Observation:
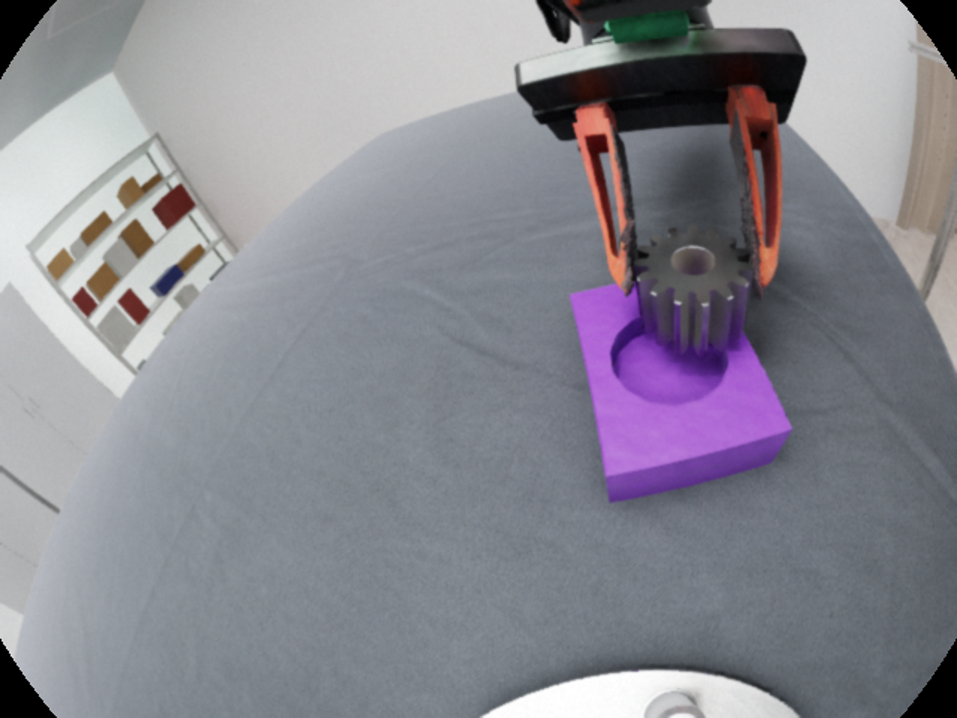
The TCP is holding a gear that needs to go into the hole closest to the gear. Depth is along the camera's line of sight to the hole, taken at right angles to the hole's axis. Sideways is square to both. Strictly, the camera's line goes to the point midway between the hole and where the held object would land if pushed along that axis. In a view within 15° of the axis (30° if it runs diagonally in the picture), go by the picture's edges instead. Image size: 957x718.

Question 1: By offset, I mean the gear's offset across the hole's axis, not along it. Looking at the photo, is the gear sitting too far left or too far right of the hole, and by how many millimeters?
Too far right, 8.5 mm
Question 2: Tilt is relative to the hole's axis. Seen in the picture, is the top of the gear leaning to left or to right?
left
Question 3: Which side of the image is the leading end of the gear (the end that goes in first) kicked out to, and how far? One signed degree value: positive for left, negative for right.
-2°
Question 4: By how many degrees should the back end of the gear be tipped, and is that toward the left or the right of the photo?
2°, toward the right.
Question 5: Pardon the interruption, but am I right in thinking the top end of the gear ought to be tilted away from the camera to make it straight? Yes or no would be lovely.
Yes
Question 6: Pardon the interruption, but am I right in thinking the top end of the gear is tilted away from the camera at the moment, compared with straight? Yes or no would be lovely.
No
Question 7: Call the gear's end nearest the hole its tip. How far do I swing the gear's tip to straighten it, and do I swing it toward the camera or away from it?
3°, toward the camera
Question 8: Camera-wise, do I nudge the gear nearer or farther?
nearer
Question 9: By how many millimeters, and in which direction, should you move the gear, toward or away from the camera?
14.4 mm toward the camera
